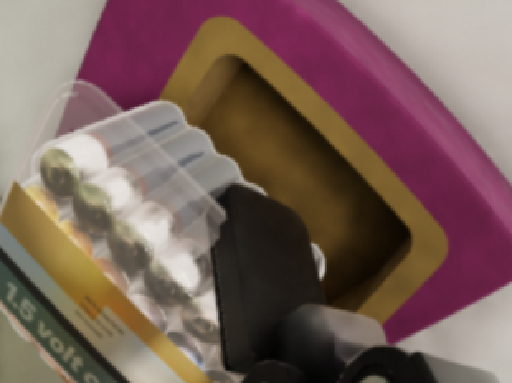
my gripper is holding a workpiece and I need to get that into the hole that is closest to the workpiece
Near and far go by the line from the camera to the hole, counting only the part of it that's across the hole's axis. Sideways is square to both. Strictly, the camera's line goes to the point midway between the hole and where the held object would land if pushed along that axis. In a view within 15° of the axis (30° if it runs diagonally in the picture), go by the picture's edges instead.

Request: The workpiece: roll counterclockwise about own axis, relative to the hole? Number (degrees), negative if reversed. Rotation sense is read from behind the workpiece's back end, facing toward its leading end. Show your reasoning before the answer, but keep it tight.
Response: Across its leading end, its midline runs from (113, 162) to (277, 328)
Matched to the hole, that would run from (112, 164) to (279, 327)
So it's rolled about 1° clockwise
So: -1
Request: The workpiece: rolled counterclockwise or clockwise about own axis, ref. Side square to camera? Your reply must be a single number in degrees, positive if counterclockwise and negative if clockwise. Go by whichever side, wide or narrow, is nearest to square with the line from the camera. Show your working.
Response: Across its leading end, its midline runs from (113, 162) to (277, 328)
Square to the camera, that would run from (115, 159) to (275, 330)
So it's rolled about 2° counterclockwise
So: 2
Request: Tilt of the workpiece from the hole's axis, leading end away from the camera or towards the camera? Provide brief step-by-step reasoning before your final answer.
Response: Leading end at (195, 245)
30 mm back along its center line: (134, 302)
If it were straight, that would be at (121, 308)
The difference has a component of 11.9 px towards the camera
At about 2.18 px/mm, that's 11.9 / 2.18 = 5.5 mm
Its back end leans asin(5.5 / 30) = 11° that way, so its leading end points away from the camera
So: away
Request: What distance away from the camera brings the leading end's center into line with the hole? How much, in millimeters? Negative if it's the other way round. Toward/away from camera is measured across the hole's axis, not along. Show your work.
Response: Leading end at (195, 245), hole at (264, 217)
Gap along the axis ≈ 10.7 mm
Pushed straight in, it lands at (216, 226)
Its miss has a component of 41.5 px away from the camera
Scale that way ≈ 2.64 px/mm
Offset = 41.5 / 2.64 = 15.7 mm
So: -15.7
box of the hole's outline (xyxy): [140, 56, 409, 343]
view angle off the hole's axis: 41°
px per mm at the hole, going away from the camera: 2.9
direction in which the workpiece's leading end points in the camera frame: [0.43, -0.48, 0.76]
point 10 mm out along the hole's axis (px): (245, 236)
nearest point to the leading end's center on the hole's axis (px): (244, 237)
